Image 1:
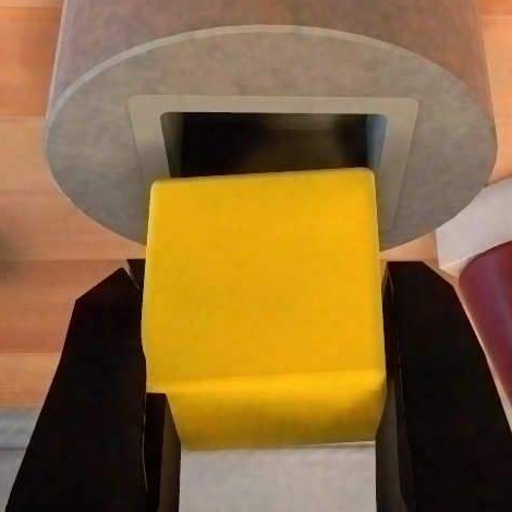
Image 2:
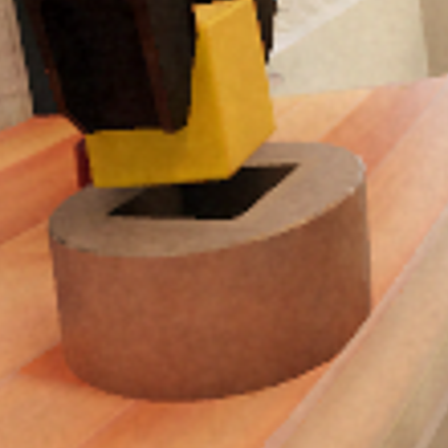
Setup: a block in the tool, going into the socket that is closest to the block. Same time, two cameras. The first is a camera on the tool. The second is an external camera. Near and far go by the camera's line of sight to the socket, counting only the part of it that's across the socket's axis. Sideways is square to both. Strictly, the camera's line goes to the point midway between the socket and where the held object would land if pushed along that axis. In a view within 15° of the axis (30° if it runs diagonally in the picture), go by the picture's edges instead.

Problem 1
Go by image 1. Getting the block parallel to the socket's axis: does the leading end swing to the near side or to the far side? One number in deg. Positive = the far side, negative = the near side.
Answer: +2

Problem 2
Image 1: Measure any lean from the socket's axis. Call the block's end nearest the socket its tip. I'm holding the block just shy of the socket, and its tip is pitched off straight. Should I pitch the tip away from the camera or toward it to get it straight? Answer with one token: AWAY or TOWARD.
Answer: AWAY

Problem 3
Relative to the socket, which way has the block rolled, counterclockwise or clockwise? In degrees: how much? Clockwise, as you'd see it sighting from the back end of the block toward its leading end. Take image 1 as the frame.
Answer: 7° counterclockwise

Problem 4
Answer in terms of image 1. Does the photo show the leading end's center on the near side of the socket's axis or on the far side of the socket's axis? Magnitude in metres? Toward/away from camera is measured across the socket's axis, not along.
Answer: 0.003 m to the far side

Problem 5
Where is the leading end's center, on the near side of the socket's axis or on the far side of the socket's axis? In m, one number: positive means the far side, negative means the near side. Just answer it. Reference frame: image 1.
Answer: +0.003

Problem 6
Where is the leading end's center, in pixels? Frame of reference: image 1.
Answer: [274, 219]

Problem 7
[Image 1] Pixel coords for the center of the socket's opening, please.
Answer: [275, 171]

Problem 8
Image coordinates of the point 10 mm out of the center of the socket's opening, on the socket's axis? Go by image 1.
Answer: [274, 232]

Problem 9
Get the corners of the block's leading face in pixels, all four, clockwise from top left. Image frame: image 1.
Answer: [149, 176], [373, 162], [379, 256], [192, 267]

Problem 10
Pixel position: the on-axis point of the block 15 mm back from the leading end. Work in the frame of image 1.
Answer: [274, 317]

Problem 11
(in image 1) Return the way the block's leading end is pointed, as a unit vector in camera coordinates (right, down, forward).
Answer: [-0.05, -0.86, 0.50]

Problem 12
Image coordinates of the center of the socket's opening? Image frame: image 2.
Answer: [205, 191]

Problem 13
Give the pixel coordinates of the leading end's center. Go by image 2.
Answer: [188, 161]

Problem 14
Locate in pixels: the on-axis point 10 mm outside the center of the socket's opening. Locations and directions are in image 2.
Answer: [198, 143]

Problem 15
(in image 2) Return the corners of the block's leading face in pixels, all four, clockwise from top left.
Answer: [91, 190], [154, 145], [278, 131], [230, 180]

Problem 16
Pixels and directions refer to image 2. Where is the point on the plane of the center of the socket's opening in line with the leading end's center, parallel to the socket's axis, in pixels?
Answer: [192, 191]

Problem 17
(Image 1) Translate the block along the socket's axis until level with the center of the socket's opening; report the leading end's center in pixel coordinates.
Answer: [275, 182]
